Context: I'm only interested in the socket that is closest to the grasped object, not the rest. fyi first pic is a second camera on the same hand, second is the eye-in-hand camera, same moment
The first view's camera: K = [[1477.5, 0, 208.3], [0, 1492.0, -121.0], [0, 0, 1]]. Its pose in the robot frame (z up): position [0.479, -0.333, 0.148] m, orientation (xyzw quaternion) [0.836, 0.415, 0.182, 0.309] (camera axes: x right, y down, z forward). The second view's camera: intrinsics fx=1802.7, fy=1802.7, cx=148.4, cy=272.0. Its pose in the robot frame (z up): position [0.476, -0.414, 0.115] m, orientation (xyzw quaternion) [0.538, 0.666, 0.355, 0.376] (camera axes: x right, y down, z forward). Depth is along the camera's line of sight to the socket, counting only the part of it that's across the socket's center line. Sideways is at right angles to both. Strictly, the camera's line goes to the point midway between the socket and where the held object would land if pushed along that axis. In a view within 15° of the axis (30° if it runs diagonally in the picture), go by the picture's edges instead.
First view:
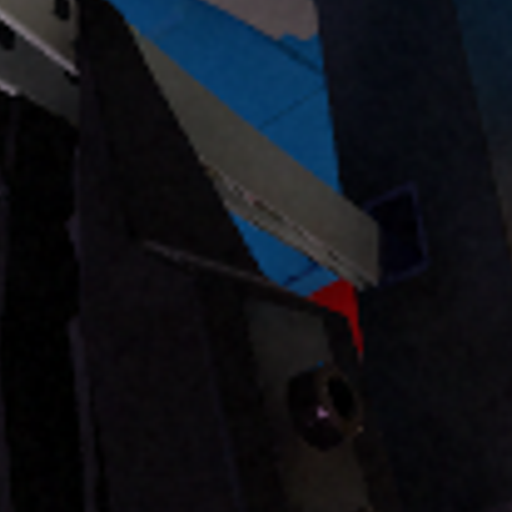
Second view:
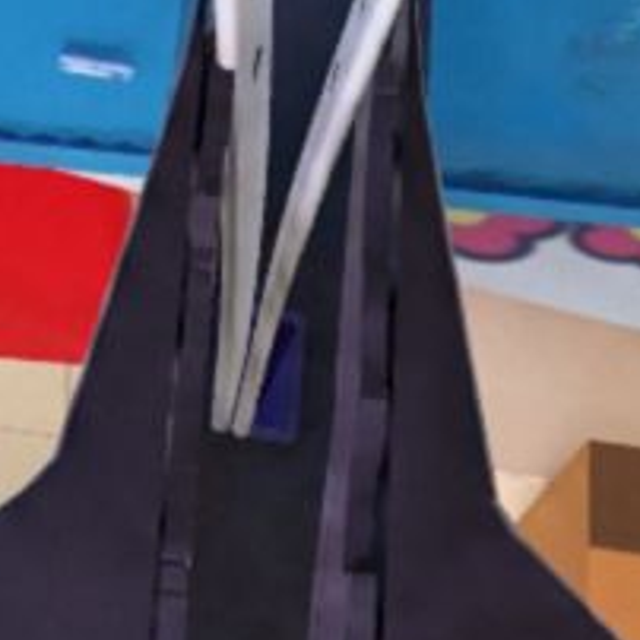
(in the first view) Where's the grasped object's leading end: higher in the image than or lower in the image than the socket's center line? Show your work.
Leading end at [368, 255], socket at [395, 234]
Gap along the axis ≈ 3.4 mm
Pushed straight in, it lands at [385, 269]
Its miss has a component of 32.8 px toward the bottom of the picture
Scale that way ≈ 9.21 px/mm
Offset = 32.8 / 9.21 = 3.6 mm
=> lower
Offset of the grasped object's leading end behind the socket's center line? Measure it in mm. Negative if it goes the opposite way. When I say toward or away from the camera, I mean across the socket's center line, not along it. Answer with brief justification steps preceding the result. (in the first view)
The first view: leading end at [368, 255], socket at [395, 234]
The second view: leading end at [239, 390], socket at [258, 370]
Let g be the gap along the axis, d the offset away from the first view's camera, and s the offset downward in the first view
s ≈ 3.6 mm
In the first view it looks 0.8 mm out along the axis: 0.66 g + 0.75 d - 0.01 s = 0.8
In the second view it looks -0.7 mm across the axis (right is positive): -0.79 d - 0.62 s = -0.7
Solving: g = 3.5 mm, d = -1.9 mm
=> -1.9
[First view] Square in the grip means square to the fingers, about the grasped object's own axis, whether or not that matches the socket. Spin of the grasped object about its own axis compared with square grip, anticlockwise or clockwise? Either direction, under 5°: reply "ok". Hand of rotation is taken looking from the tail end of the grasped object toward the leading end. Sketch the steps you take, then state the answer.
Across its leading end, its midline runs from [367, 224] to [369, 287]
Square in the fingers, that would run from [364, 226] to [373, 285]
So it's rolled about 8° clockwise
=> clockwise
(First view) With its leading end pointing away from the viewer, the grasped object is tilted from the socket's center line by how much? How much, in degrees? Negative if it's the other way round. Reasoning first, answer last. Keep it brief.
Leading end at [368, 255]
50 mm back along its center line: [28, 21]
If it were straight, that would be at [71, 5]
The difference has a component of 26.0 px away from the viewer
At about 6.08 px/mm, that's 26.0 / 6.08 = 4.3 mm
Its tail end leans asin(4.3 / 50) = 5° that way, so its leading end points toward the viewer
=> -5
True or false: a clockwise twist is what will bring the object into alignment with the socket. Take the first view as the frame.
False
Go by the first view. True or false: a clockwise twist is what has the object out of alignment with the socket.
True
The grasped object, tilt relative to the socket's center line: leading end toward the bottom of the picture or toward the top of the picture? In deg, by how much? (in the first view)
4° up
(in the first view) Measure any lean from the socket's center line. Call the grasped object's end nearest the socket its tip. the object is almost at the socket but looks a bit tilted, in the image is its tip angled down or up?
its tip is angled up.
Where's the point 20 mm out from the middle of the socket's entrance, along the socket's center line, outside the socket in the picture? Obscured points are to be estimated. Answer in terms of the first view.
[294, 147]
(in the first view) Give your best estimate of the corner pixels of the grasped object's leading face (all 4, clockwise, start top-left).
[357, 229], [378, 220], [380, 282], [358, 291]
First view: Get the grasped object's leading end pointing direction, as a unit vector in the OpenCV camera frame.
[0.67, 0.55, 0.50]
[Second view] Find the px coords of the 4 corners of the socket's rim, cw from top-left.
[229, 312], [298, 324], [288, 430], [217, 418]
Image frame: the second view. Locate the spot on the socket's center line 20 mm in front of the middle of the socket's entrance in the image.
[313, 255]
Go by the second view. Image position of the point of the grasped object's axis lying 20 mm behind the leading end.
[262, 261]
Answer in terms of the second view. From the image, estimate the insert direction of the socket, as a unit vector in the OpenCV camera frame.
[-0.14, 0.45, 0.88]
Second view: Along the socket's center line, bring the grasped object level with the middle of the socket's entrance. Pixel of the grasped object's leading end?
[231, 407]
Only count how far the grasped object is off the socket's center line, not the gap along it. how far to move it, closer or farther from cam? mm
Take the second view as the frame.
farther, 4.0 mm
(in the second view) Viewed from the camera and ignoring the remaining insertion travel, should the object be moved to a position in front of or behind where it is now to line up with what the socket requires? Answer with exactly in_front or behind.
behind
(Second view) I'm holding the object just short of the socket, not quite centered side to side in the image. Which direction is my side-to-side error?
Leftward.
